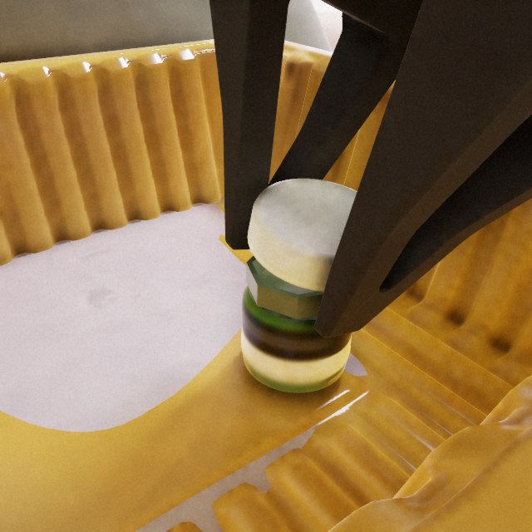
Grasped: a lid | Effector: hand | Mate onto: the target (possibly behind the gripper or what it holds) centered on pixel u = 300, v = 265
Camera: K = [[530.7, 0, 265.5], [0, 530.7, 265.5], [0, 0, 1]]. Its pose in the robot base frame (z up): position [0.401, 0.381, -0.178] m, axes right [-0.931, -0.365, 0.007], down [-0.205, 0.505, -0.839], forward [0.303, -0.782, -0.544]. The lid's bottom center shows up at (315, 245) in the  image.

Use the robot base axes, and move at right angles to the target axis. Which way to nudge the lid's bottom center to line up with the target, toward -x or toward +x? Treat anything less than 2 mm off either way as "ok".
+x

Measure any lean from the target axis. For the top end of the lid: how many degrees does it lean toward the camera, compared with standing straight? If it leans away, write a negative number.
+6.2°

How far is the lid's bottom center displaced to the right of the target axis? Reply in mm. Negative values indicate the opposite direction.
3.4

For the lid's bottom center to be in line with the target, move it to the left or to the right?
left

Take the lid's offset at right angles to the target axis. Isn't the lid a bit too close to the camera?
Yes

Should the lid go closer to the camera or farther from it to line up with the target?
Farther

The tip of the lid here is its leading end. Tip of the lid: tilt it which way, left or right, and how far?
9.6° to the right

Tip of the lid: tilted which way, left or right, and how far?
9.6° to the left

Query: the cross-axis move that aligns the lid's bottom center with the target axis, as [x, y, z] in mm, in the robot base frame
[4.1, -2.1, 0.0]

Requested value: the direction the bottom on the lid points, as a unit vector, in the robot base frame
[0.19, -0.06, -0.98]

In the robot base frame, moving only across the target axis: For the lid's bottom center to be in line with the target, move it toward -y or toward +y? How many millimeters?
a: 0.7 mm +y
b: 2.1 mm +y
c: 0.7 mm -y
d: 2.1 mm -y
d
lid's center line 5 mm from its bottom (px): (320, 228)
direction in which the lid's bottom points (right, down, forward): [-0.16, 0.76, 0.64]
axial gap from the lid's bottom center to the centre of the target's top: 7.9 mm
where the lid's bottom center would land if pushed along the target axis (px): (313, 273)
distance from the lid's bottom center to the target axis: 4.6 mm
